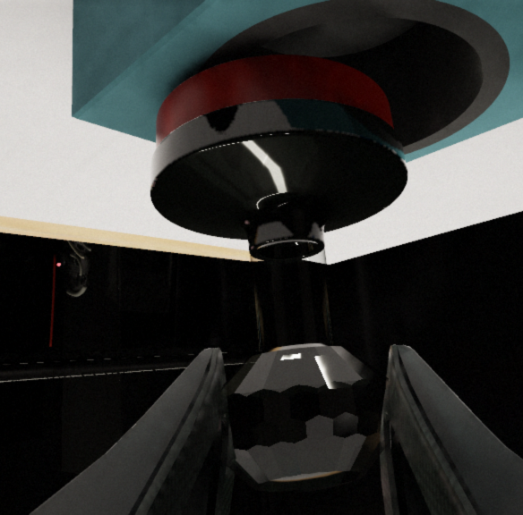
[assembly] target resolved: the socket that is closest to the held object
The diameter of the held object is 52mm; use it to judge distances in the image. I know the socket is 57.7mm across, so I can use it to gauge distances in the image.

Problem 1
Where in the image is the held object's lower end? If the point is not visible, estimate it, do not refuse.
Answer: (275, 130)
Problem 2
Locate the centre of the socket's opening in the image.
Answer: (347, 106)
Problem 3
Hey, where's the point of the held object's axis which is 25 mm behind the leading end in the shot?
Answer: (286, 239)
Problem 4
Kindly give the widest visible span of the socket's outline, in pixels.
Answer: 271
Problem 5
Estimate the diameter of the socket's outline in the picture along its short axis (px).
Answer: 138
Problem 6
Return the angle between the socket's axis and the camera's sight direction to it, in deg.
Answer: 61
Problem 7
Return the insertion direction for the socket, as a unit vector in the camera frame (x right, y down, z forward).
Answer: [-0.10, -0.97, 0.22]
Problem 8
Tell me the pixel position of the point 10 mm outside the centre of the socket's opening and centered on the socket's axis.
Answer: (352, 148)
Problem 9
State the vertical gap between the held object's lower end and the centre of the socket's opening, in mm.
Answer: 4.7
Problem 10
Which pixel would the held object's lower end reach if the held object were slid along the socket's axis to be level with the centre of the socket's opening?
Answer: (274, 110)
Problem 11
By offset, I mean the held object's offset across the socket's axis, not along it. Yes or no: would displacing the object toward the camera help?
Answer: No
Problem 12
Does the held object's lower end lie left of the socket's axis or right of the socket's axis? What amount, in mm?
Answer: 16.2 mm left
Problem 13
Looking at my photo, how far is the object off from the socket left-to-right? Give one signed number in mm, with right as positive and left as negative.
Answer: -16.2 mm
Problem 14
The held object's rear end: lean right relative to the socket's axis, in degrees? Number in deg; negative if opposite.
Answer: +1
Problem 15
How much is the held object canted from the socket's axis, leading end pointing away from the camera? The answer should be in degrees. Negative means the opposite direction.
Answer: +4
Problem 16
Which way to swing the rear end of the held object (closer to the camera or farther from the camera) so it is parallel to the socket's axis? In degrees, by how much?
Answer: 4° farther
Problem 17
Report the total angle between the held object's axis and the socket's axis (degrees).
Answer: 4
